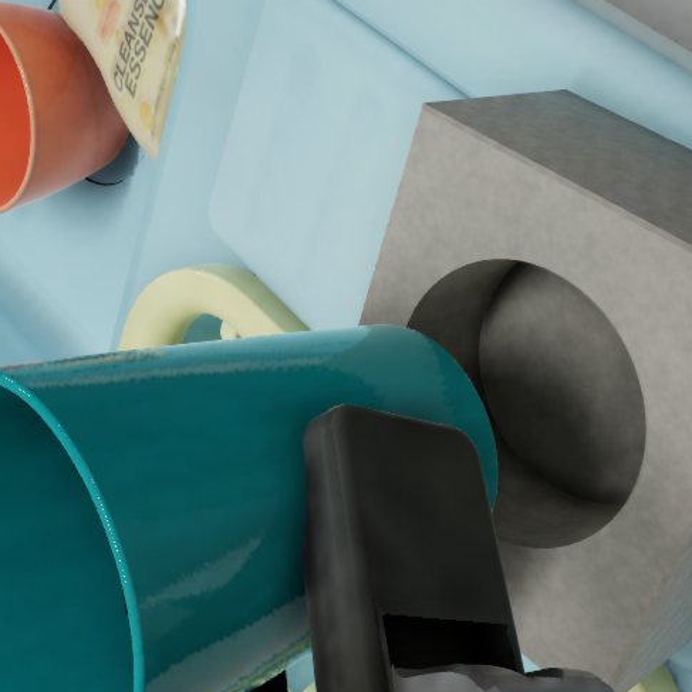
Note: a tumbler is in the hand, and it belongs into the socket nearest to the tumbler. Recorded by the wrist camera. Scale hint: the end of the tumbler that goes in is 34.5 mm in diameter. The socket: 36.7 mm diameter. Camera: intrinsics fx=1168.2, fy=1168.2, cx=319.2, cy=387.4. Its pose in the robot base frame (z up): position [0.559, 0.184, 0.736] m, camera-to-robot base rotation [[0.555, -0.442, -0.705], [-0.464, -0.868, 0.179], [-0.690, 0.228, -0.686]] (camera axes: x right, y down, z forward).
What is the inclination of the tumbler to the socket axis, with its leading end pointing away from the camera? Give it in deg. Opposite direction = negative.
-3

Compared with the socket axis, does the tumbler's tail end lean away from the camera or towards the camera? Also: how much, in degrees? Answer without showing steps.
3 degrees away

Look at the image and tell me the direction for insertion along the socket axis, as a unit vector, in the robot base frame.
[0.00, 0.00, -1.00]

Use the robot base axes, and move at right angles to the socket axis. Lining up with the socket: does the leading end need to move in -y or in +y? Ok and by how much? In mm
2.1 mm -y

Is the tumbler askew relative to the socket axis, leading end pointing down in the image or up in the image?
down

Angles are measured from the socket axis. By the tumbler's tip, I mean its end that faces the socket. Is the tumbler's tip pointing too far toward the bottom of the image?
Yes

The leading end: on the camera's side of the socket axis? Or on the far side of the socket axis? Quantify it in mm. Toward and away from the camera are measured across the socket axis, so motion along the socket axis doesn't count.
10.3 mm to the far side

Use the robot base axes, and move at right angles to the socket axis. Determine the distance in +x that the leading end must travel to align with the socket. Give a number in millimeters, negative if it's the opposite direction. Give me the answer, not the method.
10.1

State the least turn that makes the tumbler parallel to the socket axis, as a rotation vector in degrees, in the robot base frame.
[3, 3, 0]

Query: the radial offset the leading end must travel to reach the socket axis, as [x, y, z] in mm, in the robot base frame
[10.1, -2.1, 0.0]

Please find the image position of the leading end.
[404, 444]

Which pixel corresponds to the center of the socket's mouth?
[510, 406]

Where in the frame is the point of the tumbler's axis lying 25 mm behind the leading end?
[248, 499]

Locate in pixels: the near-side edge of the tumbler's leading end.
[489, 409]

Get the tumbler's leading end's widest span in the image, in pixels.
249

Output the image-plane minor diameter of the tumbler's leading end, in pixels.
169

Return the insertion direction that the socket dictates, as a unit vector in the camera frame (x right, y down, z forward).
[0.69, -0.23, 0.69]

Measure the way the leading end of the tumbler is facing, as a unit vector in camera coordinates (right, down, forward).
[0.74, -0.21, 0.64]

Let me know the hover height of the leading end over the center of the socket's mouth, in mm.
9.3

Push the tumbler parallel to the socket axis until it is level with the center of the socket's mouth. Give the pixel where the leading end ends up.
[450, 425]
